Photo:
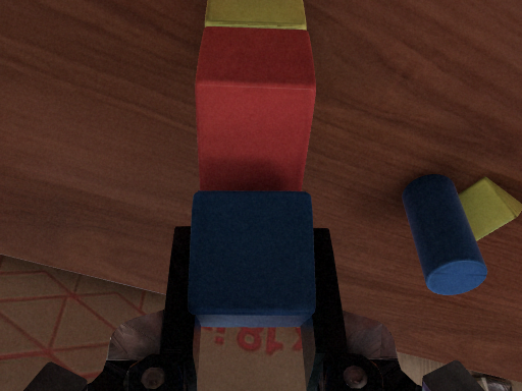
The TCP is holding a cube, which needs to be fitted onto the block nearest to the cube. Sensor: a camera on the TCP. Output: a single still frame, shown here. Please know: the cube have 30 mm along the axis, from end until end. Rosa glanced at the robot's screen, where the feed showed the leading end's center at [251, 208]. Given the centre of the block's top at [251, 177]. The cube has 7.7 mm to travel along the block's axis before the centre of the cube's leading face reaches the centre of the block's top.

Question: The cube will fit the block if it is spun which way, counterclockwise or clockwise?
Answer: clockwise
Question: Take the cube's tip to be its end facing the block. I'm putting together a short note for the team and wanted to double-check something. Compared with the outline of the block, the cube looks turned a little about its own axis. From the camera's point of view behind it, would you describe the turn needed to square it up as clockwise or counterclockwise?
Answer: Clockwise
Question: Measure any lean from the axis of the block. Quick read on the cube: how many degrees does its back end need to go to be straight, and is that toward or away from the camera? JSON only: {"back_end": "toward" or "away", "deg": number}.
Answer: {"back_end": "toward", "deg": 24}
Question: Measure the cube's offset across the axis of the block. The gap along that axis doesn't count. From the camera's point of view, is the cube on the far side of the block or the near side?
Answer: The far side
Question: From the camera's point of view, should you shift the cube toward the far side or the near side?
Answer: The near side
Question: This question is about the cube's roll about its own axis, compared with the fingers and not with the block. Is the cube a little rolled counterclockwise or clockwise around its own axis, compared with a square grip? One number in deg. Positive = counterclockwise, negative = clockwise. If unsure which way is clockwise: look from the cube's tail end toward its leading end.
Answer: 1
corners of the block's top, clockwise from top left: [193, 82], [318, 87], [294, 246], [201, 244]
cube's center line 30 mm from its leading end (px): [250, 320]
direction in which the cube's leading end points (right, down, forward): [0.00, -0.94, 0.35]
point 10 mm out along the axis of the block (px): [251, 203]
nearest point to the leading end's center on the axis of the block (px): [251, 197]
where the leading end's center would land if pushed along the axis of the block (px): [251, 188]
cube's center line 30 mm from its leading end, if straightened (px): [250, 302]
